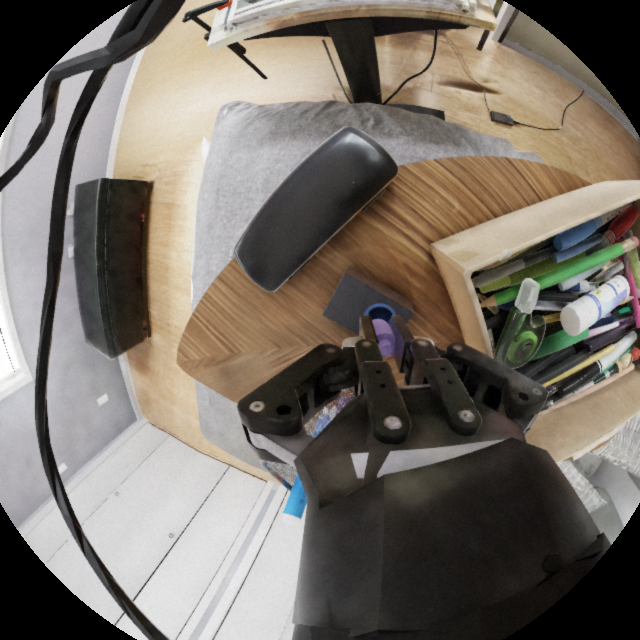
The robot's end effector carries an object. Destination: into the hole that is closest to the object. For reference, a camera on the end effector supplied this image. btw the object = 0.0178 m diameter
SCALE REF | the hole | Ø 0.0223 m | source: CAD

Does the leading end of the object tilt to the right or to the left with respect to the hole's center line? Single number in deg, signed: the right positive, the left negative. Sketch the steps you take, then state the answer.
Leading end at [377, 329]
30 mm back along its center line: [384, 348]
If it were straight, that would be at [375, 349]
The difference has a component of 9.8 px to the right
At about 1.63 px/mm, that's 9.8 / 1.63 = 6.0 mm
Its tail end leans asin(6.0 / 30) = 12° that way, so its leading end points to the left
Final answer: -12
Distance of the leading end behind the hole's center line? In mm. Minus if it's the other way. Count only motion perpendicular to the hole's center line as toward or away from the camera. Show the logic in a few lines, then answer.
Leading end at [377, 329], hole at [379, 319]
Gap along the axis ≈ 26.8 mm
Pushed straight in, it lands at [379, 315]
Its miss has a component of 3.6 px toward the viewer
Scale that way ≈ 1.15 px/mm
Offset = 3.6 / 1.15 = 3.1 mm
Final answer: -3.1
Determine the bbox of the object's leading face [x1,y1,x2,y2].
[366, 318, 389, 339]
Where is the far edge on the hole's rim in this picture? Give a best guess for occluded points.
[378, 331]
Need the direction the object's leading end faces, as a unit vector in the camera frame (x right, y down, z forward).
[0.06, -0.36, 0.93]
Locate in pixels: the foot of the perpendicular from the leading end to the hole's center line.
[378, 333]
